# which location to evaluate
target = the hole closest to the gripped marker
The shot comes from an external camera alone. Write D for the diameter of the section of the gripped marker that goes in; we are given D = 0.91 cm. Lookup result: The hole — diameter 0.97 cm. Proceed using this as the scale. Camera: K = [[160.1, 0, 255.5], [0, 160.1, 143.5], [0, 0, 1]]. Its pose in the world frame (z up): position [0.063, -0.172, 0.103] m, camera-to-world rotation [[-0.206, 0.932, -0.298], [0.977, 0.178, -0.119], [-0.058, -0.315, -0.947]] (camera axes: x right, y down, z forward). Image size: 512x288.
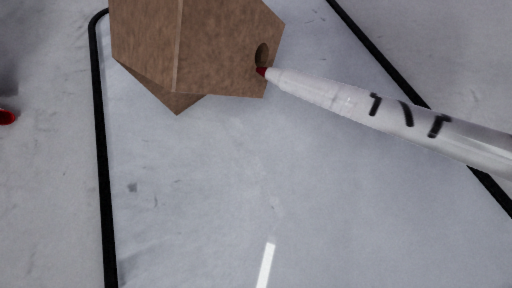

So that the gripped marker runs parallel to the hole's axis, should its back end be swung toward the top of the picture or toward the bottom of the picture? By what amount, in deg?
up, 1°
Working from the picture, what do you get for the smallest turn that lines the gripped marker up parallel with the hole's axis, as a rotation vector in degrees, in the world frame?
[0, 0, 1]
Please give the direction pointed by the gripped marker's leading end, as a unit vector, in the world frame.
[-0.42, -0.88, -0.22]
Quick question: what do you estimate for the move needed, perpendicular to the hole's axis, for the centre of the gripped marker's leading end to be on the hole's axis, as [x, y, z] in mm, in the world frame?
[-5.5, 2.0, 1.8]
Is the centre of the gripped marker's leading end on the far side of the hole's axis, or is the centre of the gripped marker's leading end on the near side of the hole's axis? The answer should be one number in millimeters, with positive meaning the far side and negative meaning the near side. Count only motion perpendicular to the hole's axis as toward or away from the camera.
-3
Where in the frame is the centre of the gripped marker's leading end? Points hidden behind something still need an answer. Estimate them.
(256, 69)
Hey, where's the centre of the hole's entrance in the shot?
(261, 56)
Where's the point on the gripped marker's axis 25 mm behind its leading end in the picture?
(309, 87)
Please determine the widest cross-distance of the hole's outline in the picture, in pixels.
26 px
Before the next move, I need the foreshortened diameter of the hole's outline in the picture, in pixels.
13 px
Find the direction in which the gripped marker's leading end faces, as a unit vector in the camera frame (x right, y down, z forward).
[-0.76, -0.47, 0.44]
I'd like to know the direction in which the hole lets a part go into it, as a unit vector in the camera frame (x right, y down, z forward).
[-0.77, -0.46, 0.44]
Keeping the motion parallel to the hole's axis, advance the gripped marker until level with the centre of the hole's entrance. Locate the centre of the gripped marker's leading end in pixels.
(254, 68)
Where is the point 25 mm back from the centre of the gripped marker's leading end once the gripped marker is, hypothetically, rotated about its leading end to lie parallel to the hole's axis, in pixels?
(310, 87)
